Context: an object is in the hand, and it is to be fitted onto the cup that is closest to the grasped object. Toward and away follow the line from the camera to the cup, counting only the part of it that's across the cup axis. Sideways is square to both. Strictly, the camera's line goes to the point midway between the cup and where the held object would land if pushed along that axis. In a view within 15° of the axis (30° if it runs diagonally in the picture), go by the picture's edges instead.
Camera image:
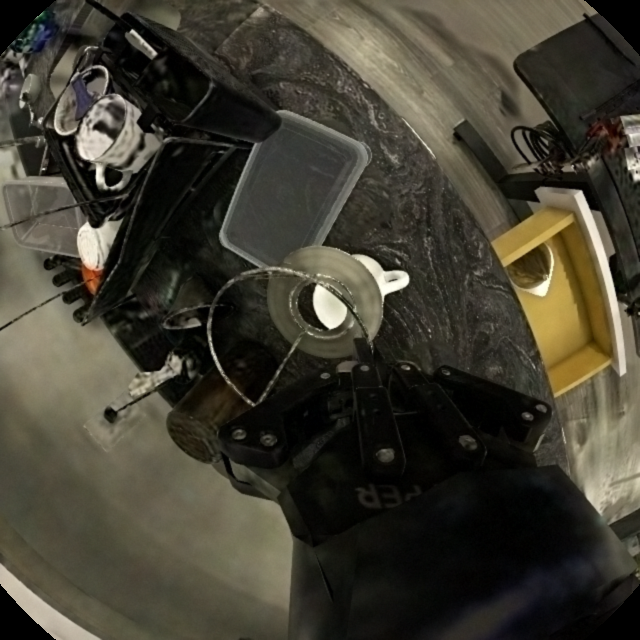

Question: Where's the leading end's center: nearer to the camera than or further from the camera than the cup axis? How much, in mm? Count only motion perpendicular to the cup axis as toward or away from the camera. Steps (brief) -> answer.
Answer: Leading end at (321, 306), cup at (346, 304)
Gap along the axis ≈ 77.7 mm
Pushed straight on, it lands at (342, 277)
Its miss has a component of 21.0 px nearer to the camera
Scale that way ≈ 0.85 px/mm
Offset = 21.0 / 0.85 = 24.7 mm
Answer: 24.7 mm nearer

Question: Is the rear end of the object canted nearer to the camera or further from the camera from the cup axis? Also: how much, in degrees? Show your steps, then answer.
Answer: Leading end at (321, 306)
50 mm back along its center line: (300, 335)
If it were straight, that would be at (301, 335)
The difference has a component of 0.1 px nearer to the camera
At about 1.21 px/mm, that's 0.1 / 1.21 = 0.1 mm
Its rear end leans asin(0.1 / 50) = 0° that way
Answer: 0°

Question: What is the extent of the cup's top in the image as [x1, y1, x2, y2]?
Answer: [312, 269, 382, 335]

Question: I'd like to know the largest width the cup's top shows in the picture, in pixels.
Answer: 71

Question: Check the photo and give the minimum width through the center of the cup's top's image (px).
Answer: 64

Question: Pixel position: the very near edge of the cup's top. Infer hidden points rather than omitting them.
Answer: (364, 275)

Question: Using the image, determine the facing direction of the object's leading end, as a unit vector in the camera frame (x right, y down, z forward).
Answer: [0.30, -0.43, 0.85]

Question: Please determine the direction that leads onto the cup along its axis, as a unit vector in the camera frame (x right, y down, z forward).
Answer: [0.28, -0.44, 0.85]
